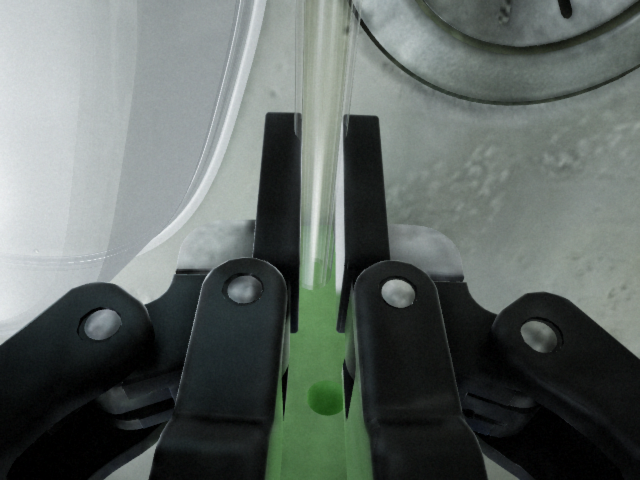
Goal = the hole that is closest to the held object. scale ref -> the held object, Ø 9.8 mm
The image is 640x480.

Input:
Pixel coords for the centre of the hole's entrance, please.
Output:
(327, 397)
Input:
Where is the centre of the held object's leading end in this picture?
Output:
(312, 273)
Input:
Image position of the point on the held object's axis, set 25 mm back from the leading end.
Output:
(315, 216)
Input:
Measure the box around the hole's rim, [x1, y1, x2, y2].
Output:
[306, 380, 347, 415]
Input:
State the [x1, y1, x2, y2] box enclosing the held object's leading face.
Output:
[293, 257, 331, 290]
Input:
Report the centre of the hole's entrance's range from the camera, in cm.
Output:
15.1 cm
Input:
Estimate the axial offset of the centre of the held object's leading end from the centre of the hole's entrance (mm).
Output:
22 mm
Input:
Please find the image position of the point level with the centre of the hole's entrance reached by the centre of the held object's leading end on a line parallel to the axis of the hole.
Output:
(310, 330)
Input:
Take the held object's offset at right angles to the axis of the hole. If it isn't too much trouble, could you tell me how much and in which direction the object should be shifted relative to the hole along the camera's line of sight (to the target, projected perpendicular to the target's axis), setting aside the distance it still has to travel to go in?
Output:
22 mm toward the camera
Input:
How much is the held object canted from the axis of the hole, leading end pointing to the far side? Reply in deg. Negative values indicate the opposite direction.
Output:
15
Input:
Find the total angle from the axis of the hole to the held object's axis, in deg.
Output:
15°
